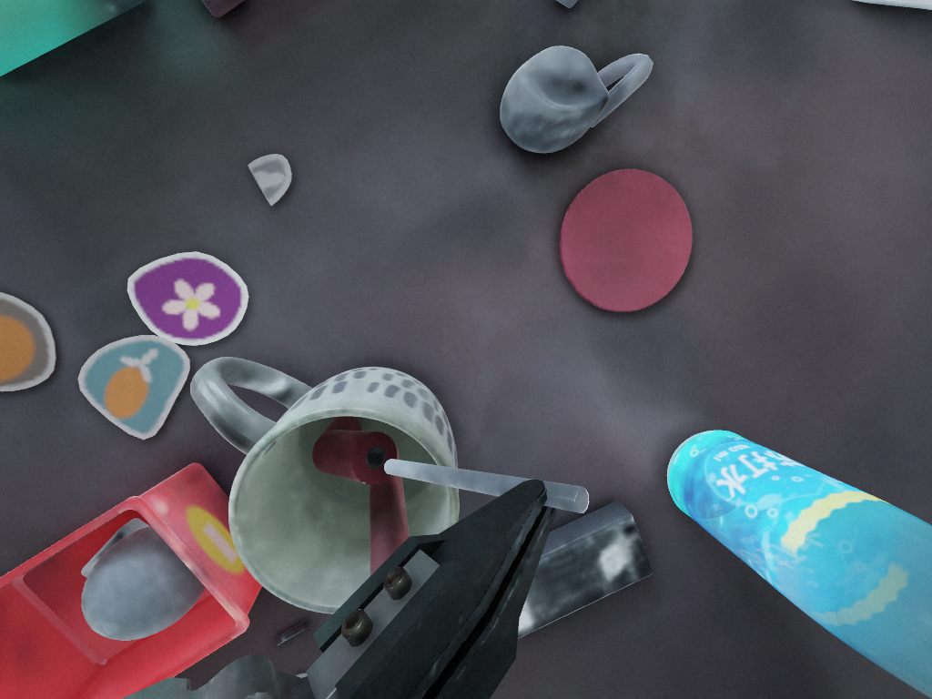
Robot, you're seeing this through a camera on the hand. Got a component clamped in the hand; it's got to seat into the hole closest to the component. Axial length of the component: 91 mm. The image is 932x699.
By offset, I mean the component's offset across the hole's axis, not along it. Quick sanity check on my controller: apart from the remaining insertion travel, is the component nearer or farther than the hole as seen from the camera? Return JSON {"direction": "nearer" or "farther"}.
{"direction": "nearer"}
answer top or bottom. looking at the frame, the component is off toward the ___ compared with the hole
bottom
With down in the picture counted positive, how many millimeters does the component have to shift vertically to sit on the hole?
-3 mm
